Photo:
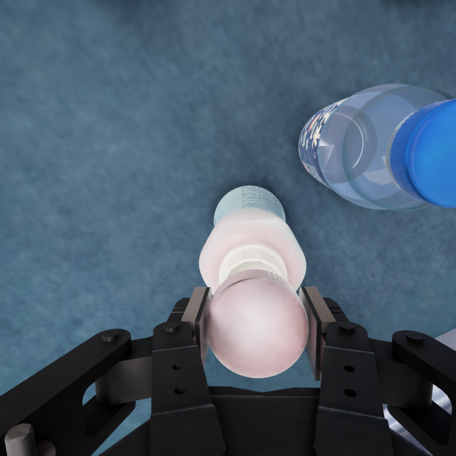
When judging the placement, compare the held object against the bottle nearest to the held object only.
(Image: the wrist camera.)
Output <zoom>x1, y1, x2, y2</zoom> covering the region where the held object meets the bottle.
<zoom>130, 200, 330, 400</zoom>
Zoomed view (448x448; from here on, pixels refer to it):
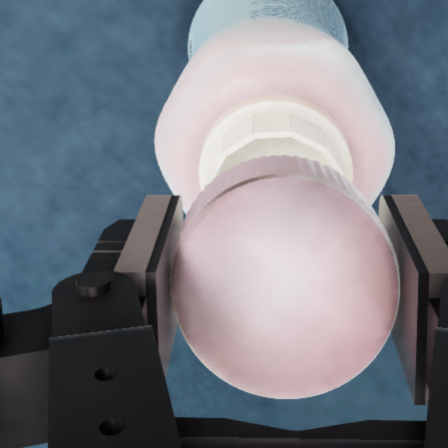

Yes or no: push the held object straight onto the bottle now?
No. Tilt the held object's rear end 11° away from the camera, pivoting on its leading end. Shift the held object 3.0 mm away from the camera. Then guide it straight on.

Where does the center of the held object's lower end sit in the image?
(280, 258)

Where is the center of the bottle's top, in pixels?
(276, 199)

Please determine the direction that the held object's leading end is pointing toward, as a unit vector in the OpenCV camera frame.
[0.05, -0.05, 1.00]

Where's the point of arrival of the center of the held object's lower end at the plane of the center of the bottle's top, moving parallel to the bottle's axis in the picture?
(277, 187)
